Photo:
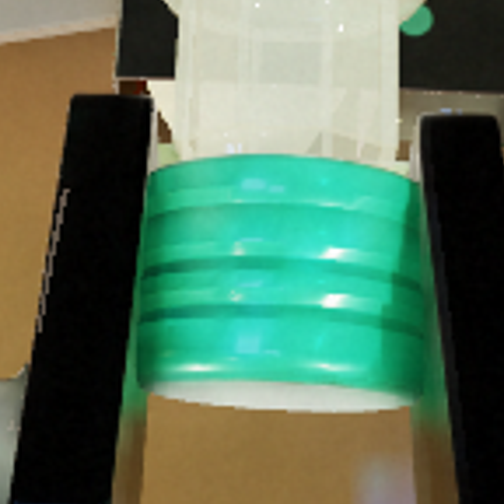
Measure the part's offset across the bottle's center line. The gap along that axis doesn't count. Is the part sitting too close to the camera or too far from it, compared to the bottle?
Too far
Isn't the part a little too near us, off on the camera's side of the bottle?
No
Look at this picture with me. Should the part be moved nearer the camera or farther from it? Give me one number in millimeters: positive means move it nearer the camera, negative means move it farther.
+3 mm
